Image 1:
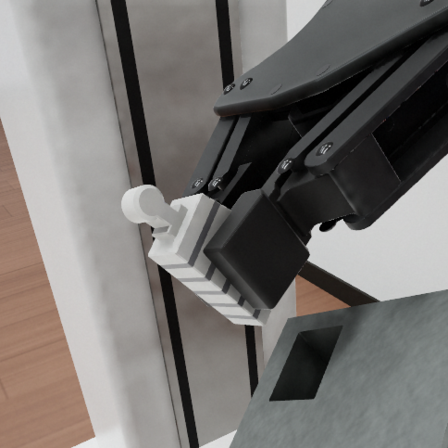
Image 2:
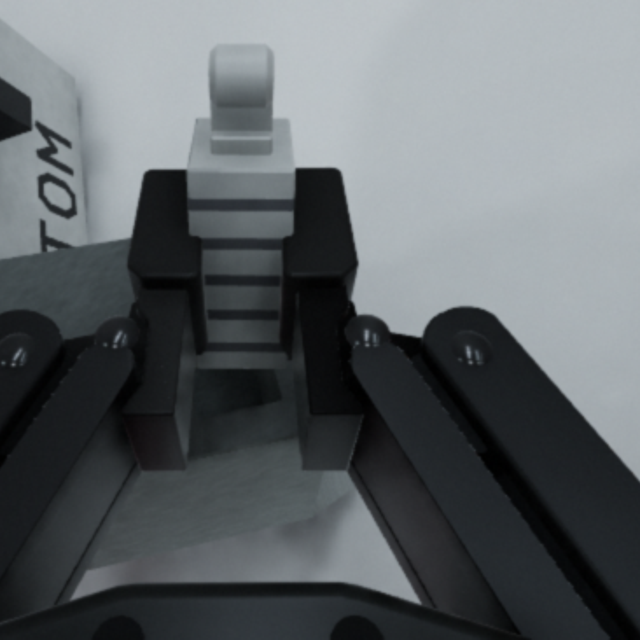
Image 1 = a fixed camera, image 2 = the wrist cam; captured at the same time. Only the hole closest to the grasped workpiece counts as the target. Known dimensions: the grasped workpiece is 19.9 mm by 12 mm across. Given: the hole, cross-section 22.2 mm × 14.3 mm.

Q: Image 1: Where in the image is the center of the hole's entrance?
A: (306, 363)

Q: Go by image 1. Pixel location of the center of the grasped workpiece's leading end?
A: (265, 287)

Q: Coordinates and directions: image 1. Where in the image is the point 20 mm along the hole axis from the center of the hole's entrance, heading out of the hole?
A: (258, 310)

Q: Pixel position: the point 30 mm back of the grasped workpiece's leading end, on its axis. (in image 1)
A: (166, 219)

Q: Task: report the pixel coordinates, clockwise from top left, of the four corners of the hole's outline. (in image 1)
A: (298, 332), (343, 325), (314, 399), (268, 401)

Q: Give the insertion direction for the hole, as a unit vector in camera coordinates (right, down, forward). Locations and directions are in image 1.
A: [0.62, 0.61, 0.50]

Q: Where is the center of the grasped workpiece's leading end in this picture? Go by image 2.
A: (242, 317)

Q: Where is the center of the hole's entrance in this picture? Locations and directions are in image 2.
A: (227, 350)

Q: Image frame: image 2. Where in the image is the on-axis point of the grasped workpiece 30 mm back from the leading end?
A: (241, 125)

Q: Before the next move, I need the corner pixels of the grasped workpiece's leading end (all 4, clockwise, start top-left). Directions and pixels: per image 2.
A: (204, 274), (281, 274), (287, 370), (194, 369)

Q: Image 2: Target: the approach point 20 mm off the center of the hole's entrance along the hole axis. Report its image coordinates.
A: (224, 281)

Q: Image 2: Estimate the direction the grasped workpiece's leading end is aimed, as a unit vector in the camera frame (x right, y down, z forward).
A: [0.00, 0.83, 0.55]

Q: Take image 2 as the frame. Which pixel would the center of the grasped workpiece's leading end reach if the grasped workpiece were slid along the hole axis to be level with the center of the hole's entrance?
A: (242, 386)

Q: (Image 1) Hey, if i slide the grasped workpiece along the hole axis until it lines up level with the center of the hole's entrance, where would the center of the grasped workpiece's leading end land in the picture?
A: (311, 341)

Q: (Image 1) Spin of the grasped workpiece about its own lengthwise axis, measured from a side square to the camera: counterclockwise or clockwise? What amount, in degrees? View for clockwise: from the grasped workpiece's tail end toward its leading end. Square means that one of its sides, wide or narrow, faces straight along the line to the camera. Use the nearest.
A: counterclockwise, 21°

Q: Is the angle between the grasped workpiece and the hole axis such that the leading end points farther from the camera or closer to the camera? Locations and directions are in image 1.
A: farther

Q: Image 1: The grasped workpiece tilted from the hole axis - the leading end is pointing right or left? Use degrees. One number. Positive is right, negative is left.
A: 12

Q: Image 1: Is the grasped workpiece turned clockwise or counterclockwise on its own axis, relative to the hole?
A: clockwise

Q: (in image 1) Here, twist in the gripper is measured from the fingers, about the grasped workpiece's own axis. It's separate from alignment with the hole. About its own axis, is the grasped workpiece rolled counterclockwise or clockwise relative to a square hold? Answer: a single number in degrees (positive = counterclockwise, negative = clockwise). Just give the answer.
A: -1

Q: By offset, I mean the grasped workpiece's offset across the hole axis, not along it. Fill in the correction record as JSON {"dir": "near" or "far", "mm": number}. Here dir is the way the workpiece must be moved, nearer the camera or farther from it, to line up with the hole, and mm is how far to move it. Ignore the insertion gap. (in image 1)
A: {"dir": "near", "mm": 5.6}

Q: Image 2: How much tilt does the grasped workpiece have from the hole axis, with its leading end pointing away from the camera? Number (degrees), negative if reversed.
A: -14

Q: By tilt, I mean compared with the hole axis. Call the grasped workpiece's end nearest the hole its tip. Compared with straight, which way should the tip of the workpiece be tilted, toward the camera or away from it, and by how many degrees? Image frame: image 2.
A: Away from the camera, 14°
